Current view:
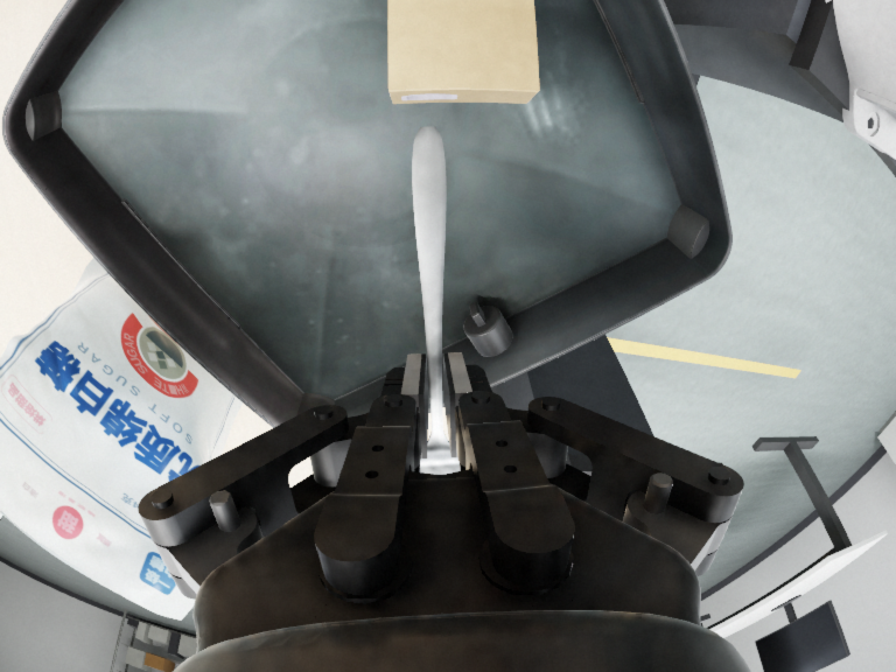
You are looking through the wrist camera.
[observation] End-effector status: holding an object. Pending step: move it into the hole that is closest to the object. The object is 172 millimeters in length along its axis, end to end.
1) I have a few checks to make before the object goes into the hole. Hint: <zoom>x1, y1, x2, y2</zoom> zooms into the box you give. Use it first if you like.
<zoom>290, 30, 490, 230</zoom>
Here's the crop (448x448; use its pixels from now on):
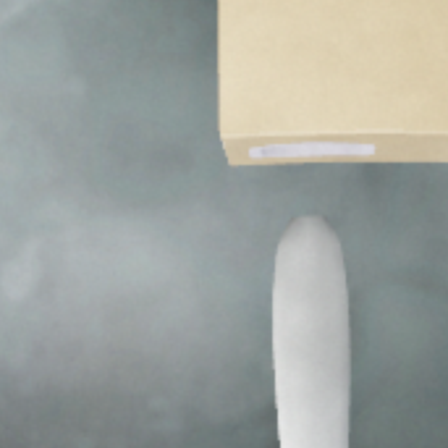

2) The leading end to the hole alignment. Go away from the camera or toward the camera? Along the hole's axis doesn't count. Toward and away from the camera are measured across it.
Away

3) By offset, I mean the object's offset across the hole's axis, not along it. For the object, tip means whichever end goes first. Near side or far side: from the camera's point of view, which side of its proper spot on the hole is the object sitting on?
Near side

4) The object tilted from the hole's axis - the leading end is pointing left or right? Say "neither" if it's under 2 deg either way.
neither

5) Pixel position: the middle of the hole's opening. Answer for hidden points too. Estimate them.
[311, 149]

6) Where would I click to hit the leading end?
[308, 216]

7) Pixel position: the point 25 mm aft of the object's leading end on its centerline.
[312, 387]

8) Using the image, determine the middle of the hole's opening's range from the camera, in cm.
14.9 cm

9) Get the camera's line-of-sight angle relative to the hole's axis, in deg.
74.8 deg

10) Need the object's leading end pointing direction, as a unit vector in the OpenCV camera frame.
[-0.02, -0.93, -0.37]

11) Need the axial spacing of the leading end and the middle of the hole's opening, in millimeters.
11.4 mm

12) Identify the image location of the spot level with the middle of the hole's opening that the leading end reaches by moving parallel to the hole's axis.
[306, 141]
